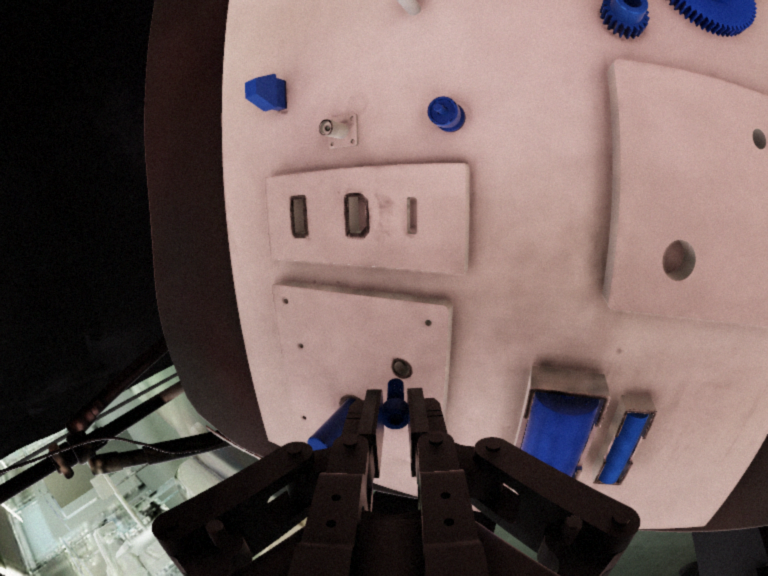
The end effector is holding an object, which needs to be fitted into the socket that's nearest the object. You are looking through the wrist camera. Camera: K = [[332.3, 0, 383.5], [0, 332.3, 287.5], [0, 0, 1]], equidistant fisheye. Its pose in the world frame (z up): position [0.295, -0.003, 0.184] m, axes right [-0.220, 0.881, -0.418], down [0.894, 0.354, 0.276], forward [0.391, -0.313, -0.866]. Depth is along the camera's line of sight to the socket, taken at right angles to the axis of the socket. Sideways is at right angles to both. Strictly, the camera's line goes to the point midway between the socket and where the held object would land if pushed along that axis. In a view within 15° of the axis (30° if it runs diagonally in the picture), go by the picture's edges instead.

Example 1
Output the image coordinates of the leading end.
(395, 384)
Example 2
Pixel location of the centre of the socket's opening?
(401, 368)
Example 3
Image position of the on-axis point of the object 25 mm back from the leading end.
(395, 415)
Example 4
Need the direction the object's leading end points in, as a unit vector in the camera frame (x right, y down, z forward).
[0.03, -0.31, 0.95]
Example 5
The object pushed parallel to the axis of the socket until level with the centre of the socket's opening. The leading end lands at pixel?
(404, 373)
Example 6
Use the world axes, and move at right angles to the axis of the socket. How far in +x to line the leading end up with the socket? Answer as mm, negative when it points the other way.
-2.1
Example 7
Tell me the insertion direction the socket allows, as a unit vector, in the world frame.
[0.00, 0.00, -1.00]
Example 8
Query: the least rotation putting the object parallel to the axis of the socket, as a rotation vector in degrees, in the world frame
[22, 5, 0]
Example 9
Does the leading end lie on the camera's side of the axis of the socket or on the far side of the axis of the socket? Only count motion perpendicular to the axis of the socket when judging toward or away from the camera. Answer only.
far side
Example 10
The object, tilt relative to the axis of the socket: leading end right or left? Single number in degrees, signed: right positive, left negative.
-20
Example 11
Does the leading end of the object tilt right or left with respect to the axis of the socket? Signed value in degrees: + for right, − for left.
-20
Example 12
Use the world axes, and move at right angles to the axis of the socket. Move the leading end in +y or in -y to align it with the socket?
-y
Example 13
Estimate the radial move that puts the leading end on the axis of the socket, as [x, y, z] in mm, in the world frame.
[-2.1, -2.2, 0.0]
